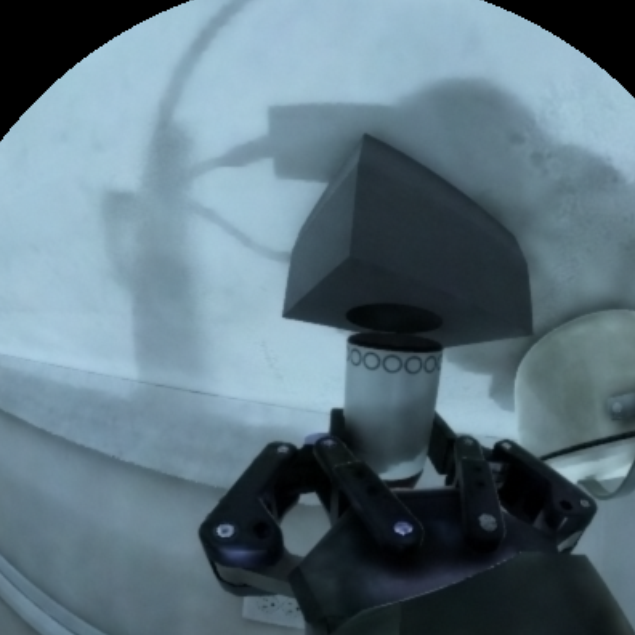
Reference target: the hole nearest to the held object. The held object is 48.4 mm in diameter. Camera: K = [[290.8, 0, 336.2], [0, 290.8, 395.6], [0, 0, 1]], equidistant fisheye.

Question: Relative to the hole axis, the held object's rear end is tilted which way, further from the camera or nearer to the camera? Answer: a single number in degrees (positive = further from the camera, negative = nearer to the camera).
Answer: 21.2

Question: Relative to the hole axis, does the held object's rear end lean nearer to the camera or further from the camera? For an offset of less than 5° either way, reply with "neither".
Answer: Further

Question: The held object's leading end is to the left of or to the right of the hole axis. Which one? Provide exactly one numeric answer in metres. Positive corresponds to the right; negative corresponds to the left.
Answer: 0.0012

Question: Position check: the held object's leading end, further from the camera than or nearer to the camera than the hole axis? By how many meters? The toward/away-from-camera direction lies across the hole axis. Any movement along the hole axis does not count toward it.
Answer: Hard to tell from this view: probably between 0.0120 m nearer and 0.0000 m. A closer look or another angle would help.

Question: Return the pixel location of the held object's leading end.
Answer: (395, 338)

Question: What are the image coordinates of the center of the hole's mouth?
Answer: (394, 320)

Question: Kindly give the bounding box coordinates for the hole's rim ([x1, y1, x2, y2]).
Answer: [345, 303, 443, 333]

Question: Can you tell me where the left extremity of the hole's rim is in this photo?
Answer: (345, 317)

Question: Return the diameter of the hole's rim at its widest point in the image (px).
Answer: 97

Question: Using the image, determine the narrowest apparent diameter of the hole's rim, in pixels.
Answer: 29

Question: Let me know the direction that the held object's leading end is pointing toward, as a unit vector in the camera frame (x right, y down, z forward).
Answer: [0.03, -0.94, -0.34]

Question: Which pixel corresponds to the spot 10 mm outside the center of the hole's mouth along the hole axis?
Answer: (393, 339)

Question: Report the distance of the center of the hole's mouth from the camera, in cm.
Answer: 15.1 cm

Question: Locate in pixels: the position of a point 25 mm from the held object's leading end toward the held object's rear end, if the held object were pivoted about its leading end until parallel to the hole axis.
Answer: (391, 388)

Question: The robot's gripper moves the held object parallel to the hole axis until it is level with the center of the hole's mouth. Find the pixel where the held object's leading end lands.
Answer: (396, 319)
